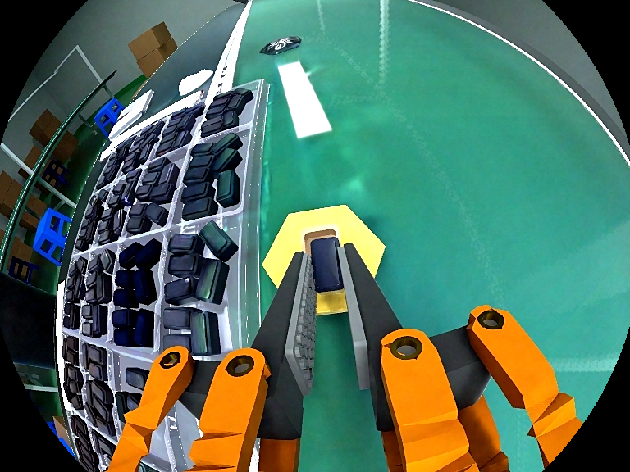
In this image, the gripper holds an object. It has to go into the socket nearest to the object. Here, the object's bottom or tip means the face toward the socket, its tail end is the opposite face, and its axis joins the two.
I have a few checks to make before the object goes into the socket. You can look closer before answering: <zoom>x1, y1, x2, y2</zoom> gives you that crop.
<zoom>240, 200, 390, 350</zoom>
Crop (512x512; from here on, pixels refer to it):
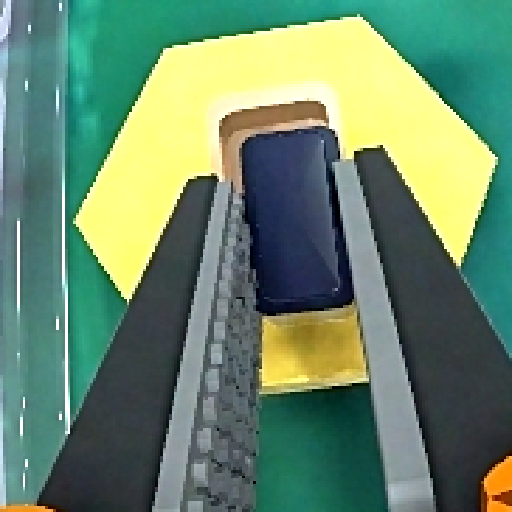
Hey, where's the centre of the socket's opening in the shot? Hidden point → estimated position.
[282, 191]
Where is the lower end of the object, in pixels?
[304, 237]
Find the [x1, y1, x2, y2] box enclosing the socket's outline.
[217, 96, 353, 292]
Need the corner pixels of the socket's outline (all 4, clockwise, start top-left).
[217, 113], [325, 96], [353, 276], [235, 292]
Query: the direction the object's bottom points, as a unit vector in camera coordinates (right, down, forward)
[0.16, 0.40, 0.90]
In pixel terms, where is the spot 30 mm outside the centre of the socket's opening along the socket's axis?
[255, 111]
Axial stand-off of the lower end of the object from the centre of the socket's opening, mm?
1.4 mm
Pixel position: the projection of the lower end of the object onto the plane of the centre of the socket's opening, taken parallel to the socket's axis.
[304, 240]
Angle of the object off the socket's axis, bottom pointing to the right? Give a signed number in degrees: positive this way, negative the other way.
1
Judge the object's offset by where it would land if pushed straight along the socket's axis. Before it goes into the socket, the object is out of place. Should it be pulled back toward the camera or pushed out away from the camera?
Pushed out
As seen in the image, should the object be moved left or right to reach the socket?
Left
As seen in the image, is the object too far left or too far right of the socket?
Too far right
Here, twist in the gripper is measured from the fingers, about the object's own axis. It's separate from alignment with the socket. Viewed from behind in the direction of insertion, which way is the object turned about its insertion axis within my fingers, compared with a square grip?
Clockwise
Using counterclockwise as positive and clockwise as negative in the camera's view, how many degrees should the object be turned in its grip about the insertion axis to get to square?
+2°
